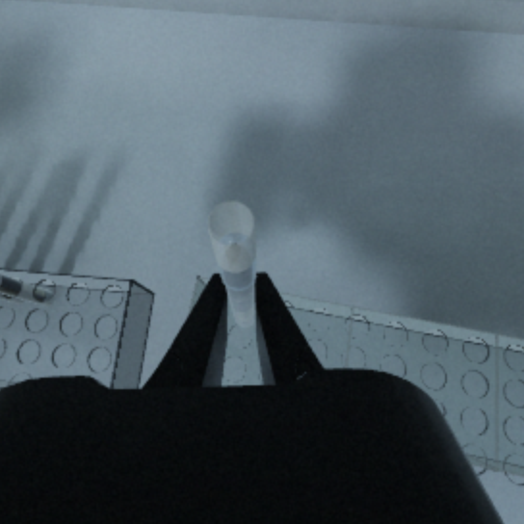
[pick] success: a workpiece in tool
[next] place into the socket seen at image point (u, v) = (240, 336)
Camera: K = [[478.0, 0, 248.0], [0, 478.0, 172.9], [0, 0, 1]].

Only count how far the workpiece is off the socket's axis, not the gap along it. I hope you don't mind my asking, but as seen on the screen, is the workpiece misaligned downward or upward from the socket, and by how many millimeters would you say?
Upward, 6.2 mm

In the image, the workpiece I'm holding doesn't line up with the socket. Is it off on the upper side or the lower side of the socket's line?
upper

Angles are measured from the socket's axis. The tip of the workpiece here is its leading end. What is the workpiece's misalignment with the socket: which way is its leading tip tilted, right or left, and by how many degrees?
Left, 4 degrees

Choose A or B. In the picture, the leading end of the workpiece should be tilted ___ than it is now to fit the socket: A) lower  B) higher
B

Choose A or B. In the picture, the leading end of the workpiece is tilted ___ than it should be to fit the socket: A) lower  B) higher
A

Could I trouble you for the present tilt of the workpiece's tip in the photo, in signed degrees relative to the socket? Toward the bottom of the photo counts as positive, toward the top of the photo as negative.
+2°

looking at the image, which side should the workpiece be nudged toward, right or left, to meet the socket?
left
